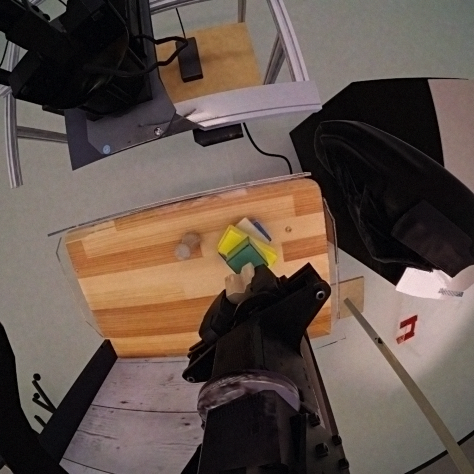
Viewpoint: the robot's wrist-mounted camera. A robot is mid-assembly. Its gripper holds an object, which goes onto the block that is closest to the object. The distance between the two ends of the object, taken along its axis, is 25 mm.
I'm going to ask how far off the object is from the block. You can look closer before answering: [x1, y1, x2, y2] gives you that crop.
[200, 220, 310, 330]
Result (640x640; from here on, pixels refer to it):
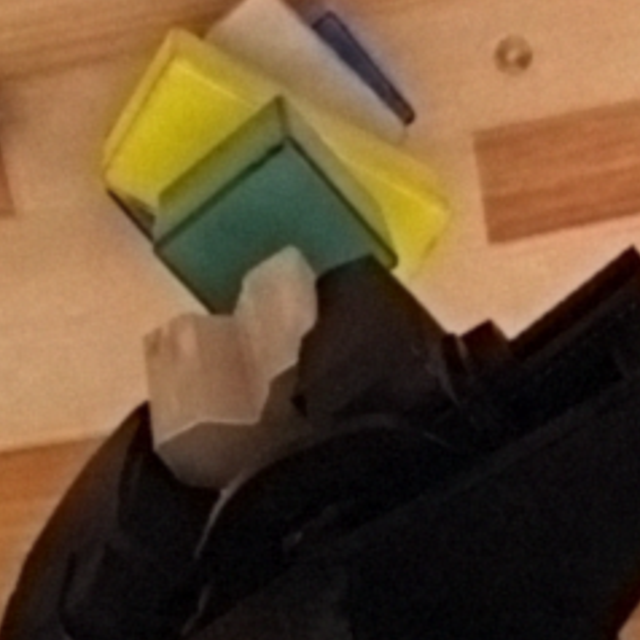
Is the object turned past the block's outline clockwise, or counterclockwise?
clockwise
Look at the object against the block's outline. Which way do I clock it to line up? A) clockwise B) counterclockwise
B
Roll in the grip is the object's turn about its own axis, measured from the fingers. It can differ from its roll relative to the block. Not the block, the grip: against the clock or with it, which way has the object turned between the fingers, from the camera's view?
with
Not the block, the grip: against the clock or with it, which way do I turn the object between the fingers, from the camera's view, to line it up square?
against
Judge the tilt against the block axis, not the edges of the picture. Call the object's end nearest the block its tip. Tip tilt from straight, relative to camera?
9° toward the camera.
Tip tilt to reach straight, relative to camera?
9° away from the camera.
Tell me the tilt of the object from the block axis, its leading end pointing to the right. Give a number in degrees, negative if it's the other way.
-5
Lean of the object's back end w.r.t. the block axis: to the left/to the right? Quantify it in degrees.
5° right
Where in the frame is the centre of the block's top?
x=276, y=258
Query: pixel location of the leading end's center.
x=263, y=353
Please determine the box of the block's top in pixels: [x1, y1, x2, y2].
[148, 134, 404, 374]
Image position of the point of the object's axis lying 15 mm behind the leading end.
x=278, y=416
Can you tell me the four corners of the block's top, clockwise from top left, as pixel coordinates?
x=148, y=251, x=289, y=134, x=404, y=264, x=264, y=374
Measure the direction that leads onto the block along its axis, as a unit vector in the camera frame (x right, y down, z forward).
[0.00, -0.24, 0.97]
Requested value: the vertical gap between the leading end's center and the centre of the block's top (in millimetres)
36.7
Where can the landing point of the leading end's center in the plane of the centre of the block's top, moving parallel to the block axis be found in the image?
x=255, y=259
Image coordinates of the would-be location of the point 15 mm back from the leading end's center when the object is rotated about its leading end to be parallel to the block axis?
x=267, y=401
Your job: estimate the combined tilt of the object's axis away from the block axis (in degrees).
10
